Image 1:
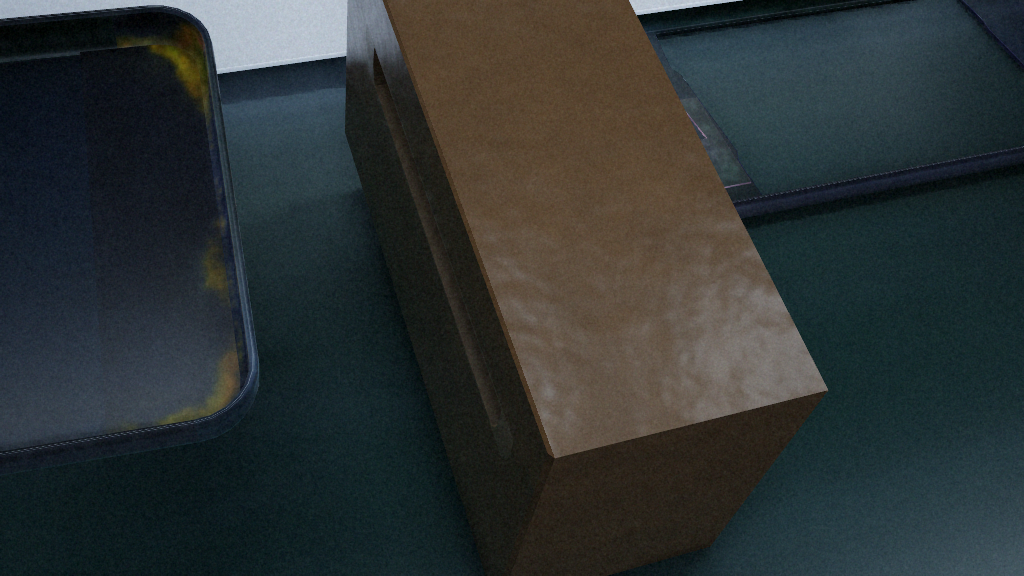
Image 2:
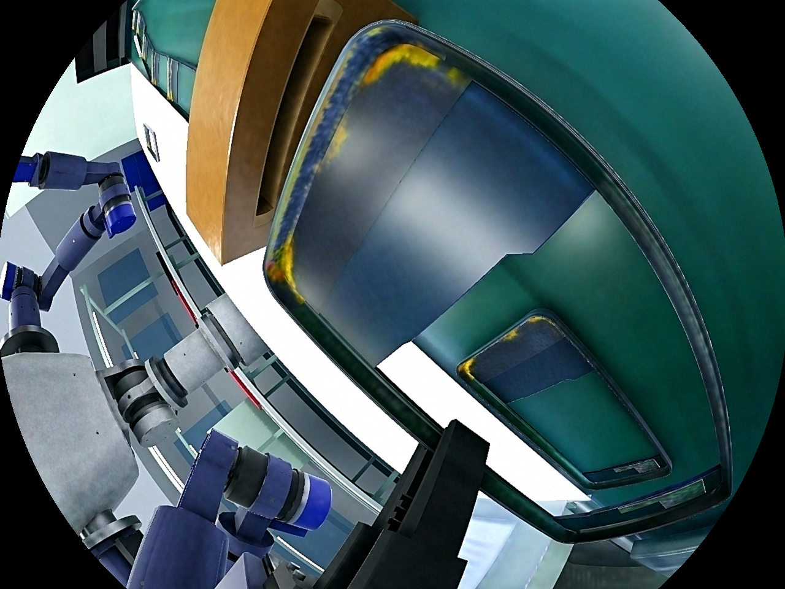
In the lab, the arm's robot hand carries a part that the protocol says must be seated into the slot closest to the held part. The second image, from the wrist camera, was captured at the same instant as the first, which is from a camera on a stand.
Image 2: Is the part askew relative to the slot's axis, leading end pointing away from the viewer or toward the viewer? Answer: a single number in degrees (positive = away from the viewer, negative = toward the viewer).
-4
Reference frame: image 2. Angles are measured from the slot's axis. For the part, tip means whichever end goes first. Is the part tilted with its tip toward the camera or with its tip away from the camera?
It's tilted 4° with its tip toward the camera.
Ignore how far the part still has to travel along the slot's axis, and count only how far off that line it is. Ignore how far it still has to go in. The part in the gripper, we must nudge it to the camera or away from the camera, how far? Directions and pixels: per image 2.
Away from the camera, 16 mm.
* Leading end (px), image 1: (235, 197)
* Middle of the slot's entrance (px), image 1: (429, 226)
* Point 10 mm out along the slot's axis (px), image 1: (373, 236)
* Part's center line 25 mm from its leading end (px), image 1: (64, 219)
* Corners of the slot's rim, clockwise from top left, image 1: (374, 45), (501, 409), (494, 435), (372, 78)
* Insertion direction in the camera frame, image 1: [0.94, -0.19, 0.27]
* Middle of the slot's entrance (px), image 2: (285, 124)
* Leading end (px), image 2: (298, 172)
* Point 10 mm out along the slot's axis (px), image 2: (302, 134)
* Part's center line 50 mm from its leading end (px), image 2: (463, 329)
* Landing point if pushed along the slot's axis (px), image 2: (238, 125)
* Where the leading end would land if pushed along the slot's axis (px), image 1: (439, 163)
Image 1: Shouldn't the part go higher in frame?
No
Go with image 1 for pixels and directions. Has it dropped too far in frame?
No
